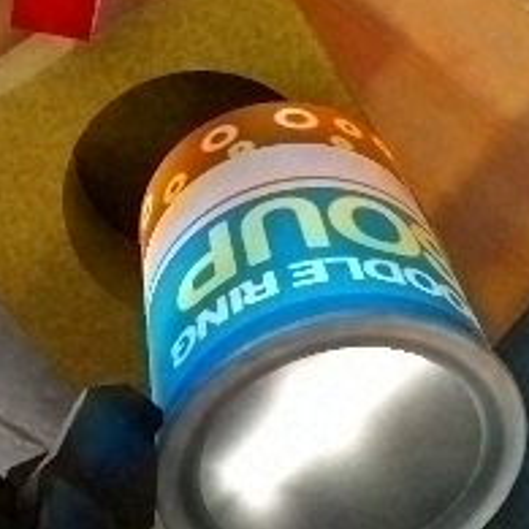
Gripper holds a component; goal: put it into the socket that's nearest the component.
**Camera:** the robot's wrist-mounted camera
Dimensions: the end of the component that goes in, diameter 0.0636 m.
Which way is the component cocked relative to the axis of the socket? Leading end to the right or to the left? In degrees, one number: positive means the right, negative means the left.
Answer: -1

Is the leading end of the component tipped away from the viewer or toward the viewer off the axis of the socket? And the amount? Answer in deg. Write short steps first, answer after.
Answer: If it were straight, the component would be seen about 24° from end-on
It's seen about 33° from end-on
Its rear end leans 33 - 24 = 9° away from the viewer, so its leading end points toward the viewer
Answer: Toward, 9°

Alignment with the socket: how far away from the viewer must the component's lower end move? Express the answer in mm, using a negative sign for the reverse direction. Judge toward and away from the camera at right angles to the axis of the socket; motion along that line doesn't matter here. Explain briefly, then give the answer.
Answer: Leading end at (275, 223), socket at (200, 202)
Gap along the axis ≈ 7.9 mm
Pushed straight in, it lands at (271, 210)
Its miss has a component of 21.6 px away from the viewer
Scale that way ≈ 3.81 px/mm
Offset = 21.6 / 3.81 = 5.7 mm
Answer: -5.7

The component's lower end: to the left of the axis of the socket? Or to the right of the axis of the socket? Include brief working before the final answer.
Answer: Leading end at (275, 223), socket at (200, 202)
Gap along the axis ≈ 7.9 mm
Pushed straight in, it lands at (271, 210)
Its miss has a component of 68.2 px to the right
Scale that way ≈ 4.14 px/mm
Offset = 68.2 / 4.14 = 16.5 mm
Answer: Right

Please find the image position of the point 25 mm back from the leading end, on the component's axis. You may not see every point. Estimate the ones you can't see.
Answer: (292, 283)

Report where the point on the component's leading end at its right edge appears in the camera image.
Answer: (405, 196)

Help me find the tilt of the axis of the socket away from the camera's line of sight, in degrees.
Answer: 22°
